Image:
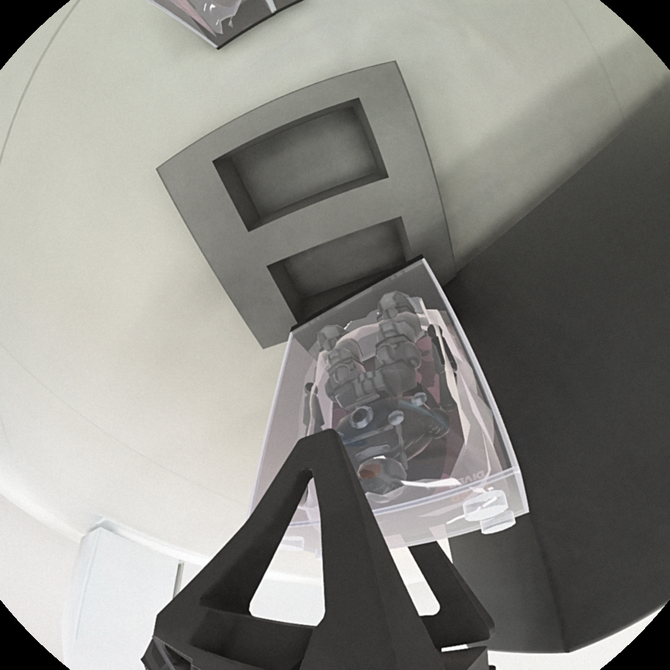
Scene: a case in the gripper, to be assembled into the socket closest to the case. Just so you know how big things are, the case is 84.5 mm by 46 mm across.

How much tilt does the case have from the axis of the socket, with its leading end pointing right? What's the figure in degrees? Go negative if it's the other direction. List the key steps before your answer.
Leading end at (373, 321)
50 mm back along its center line: (380, 386)
If it were straight, that would be at (388, 385)
The difference has a component of 8.1 px left
At about 2.26 px/mm, that's 8.1 / 2.26 = 3.6 mm
Its rear end leans asin(3.6 / 50) = 4° that way, so its leading end points right
Answer: 4

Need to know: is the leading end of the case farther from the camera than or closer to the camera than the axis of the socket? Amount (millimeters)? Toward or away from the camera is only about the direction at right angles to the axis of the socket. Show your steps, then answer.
Leading end at (373, 321), socket at (345, 274)
Gap along the axis ≈ 30.3 mm
Pushed straight in, it lands at (367, 296)
Its miss has a component of 25.7 px farther from the camera
Scale that way ≈ 1.38 px/mm
Offset = 25.7 / 1.38 = 18.6 mm
Answer: Farther, 18.6 mm

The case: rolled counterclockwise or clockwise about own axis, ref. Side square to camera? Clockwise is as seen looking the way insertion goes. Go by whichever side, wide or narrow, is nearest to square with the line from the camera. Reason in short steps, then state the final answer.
Across its leading end, its midline runs from (314, 352) to (439, 287)
Square to the camera, that would run from (301, 330) to (445, 314)
So it's rolled about 25° counterclockwise
Answer: Counterclockwise

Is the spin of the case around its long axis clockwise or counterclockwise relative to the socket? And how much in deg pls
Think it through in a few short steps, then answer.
Across its leading end, its midline runs from (314, 352) to (439, 287)
Matched to the socket, that would run from (306, 340) to (444, 301)
So it's rolled about 13° counterclockwise
Answer: Counterclockwise, 13°
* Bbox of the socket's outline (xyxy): [266, 216, 420, 325]
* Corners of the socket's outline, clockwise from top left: (266, 265), (401, 216), (420, 284), (298, 325)
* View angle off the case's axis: 35°
